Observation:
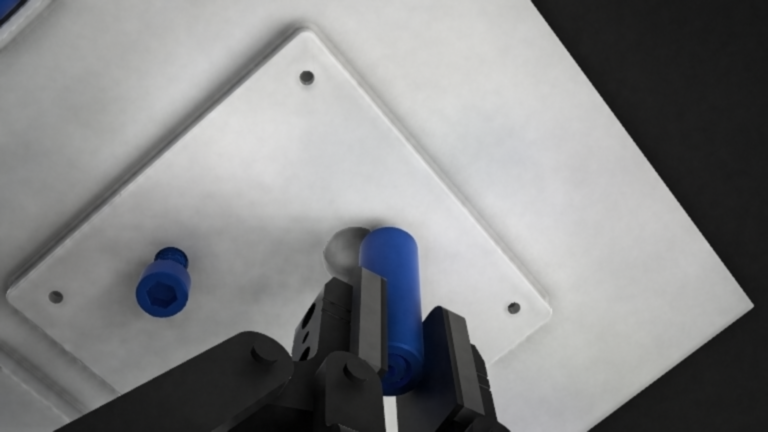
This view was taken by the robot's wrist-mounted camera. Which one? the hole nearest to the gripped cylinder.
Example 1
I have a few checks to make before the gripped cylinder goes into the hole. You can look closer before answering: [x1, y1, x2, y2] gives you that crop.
[270, 190, 490, 410]
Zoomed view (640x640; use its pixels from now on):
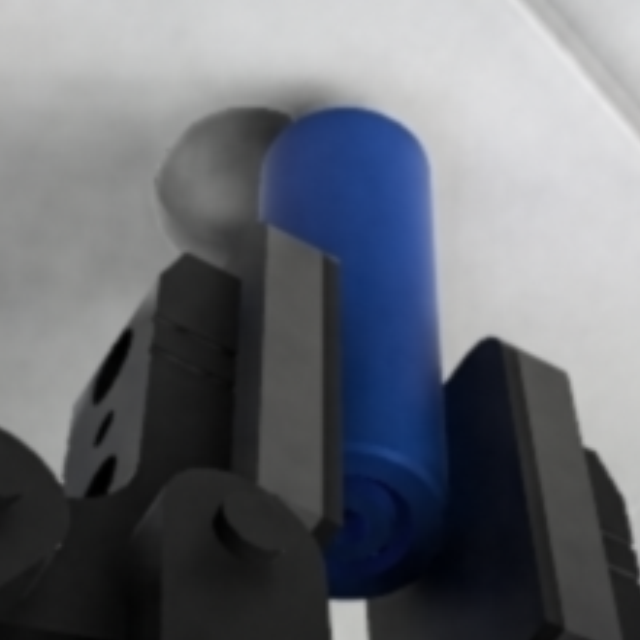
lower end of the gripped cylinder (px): (346, 176)
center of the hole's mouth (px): (244, 192)
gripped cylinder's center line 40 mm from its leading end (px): (346, 449)
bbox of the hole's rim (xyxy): [155, 108, 333, 274]
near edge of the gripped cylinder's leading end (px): (325, 106)
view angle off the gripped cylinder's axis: 33.2°
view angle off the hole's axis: 24.1°
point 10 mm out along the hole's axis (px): (254, 235)
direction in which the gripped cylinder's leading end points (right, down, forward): [0.01, -0.51, 0.86]
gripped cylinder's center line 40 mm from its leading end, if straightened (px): (411, 375)
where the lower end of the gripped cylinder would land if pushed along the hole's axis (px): (342, 166)
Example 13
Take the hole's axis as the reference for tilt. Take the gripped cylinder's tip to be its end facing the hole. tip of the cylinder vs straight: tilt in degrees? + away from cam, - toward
-7.9°
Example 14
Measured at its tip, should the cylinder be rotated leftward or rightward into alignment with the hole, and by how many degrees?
Leftward, 9.4°
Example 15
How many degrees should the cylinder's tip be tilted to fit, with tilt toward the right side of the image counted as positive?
-9.4°
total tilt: 12.3°
